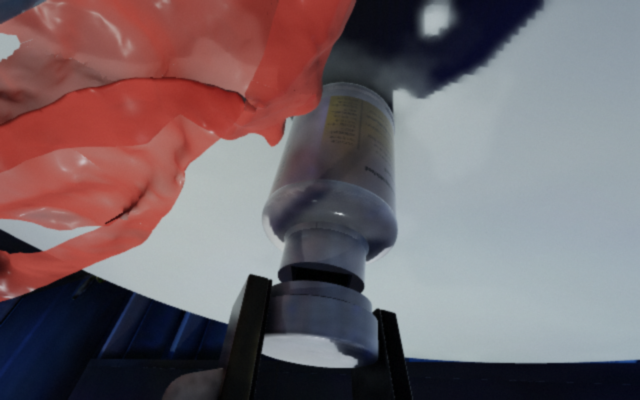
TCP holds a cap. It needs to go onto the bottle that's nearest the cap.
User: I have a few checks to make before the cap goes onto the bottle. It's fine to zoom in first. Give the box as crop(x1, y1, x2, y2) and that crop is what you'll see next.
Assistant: crop(230, 240, 390, 400)
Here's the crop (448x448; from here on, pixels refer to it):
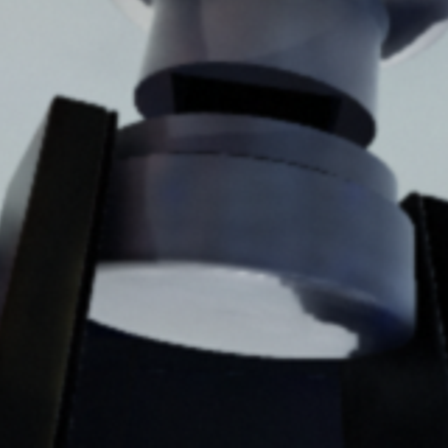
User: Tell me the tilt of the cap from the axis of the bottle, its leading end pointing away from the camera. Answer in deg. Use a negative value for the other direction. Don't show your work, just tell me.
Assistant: 1
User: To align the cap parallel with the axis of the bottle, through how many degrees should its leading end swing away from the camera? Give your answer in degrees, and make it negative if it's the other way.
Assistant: -1
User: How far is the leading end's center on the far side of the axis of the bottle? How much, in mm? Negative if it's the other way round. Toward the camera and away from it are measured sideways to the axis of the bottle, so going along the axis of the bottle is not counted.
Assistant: -3
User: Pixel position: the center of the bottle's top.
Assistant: (253, 119)
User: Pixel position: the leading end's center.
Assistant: (246, 177)
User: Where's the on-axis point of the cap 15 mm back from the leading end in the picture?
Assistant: (231, 313)
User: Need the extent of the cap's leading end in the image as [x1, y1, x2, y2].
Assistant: [99, 113, 397, 226]
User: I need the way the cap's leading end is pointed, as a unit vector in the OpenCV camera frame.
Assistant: [0.11, -0.77, 0.63]
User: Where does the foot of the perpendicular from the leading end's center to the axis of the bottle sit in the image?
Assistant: (243, 184)
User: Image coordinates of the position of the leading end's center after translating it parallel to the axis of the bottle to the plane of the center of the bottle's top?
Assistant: (256, 111)
